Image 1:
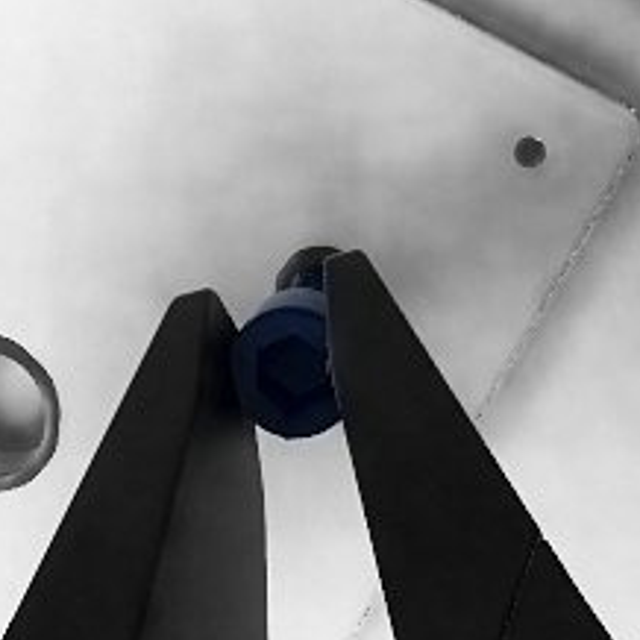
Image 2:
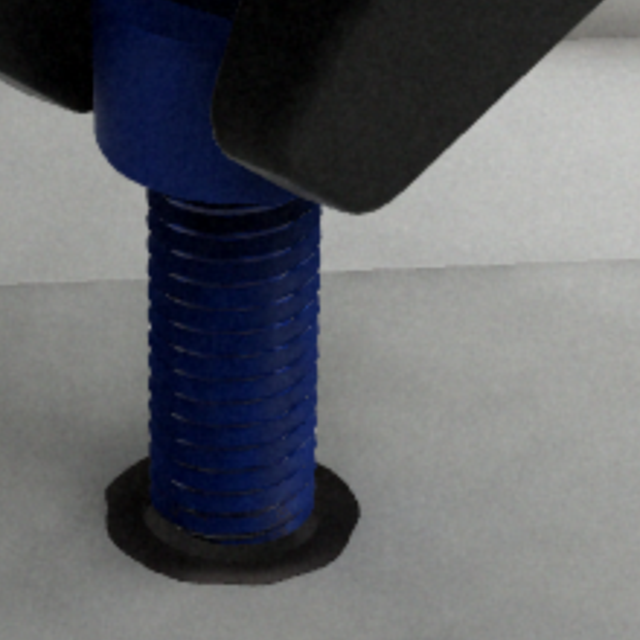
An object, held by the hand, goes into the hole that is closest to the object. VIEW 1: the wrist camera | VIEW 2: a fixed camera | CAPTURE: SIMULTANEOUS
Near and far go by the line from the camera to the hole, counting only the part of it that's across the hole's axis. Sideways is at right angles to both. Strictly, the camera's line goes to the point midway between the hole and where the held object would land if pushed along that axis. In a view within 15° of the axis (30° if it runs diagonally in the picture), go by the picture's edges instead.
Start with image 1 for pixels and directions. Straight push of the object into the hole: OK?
Yes. It's lined up and straight, so push it straight in.

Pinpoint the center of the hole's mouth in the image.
(323, 296)

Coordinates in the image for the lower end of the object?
(325, 299)

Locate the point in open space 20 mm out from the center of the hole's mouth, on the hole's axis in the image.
(302, 350)

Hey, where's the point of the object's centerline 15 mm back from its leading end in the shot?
(309, 333)

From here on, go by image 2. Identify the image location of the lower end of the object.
(232, 501)

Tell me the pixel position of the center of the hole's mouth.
(231, 510)

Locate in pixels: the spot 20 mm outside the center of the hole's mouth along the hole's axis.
(244, 148)

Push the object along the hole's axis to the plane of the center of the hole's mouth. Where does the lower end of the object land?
(232, 506)

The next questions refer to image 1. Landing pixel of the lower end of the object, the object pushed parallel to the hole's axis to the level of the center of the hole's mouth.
(325, 298)

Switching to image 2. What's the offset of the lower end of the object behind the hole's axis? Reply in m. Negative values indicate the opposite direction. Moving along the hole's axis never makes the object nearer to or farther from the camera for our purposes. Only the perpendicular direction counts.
0.0003
